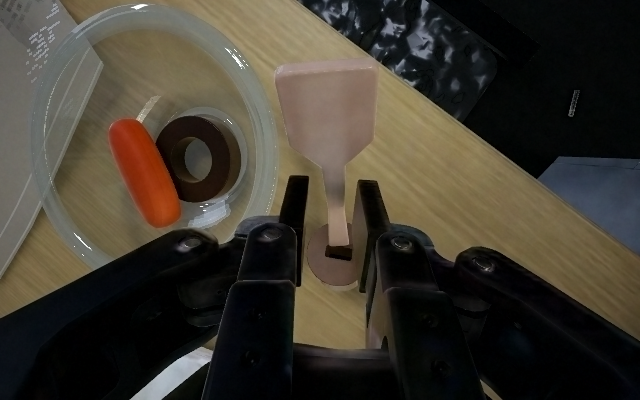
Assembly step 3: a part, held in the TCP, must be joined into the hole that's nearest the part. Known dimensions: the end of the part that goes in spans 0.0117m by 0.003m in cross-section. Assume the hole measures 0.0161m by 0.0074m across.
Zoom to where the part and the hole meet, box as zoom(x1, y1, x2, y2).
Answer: zoom(280, 190, 380, 290)
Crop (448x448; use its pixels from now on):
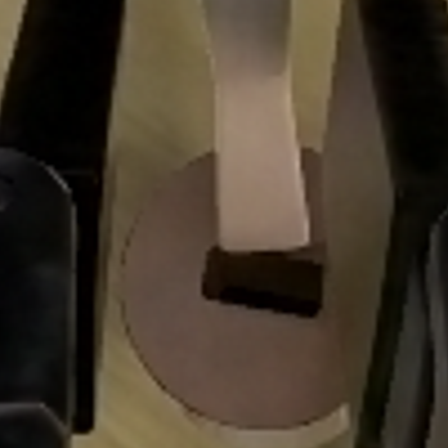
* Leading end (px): (264, 240)
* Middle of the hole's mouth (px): (263, 281)
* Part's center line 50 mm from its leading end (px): (254, 119)
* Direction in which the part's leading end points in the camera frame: [0.07, 0.36, 0.93]
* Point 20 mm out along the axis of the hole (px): (258, 253)

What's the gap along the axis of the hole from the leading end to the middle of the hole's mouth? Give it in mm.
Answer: Hard to tell when looking along the axis: probably 0 to 12 mm. A side view would settle it.
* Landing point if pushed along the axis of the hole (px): (265, 247)

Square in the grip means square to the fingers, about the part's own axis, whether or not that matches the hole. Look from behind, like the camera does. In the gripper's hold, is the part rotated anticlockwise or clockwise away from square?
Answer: It's rotated anticlockwise by 6 degrees.

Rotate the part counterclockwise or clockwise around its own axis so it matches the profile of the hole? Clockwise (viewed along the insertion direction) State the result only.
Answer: Clockwise

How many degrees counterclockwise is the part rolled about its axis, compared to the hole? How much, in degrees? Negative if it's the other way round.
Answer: +14

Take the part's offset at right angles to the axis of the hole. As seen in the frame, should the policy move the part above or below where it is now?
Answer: Below

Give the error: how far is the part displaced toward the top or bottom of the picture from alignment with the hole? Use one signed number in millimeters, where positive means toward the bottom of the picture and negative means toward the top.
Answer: -5 mm

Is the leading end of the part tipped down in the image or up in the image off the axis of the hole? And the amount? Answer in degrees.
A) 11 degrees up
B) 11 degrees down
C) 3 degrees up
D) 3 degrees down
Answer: D

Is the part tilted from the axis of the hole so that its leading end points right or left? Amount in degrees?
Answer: Left, 1 degree
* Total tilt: 3 degrees
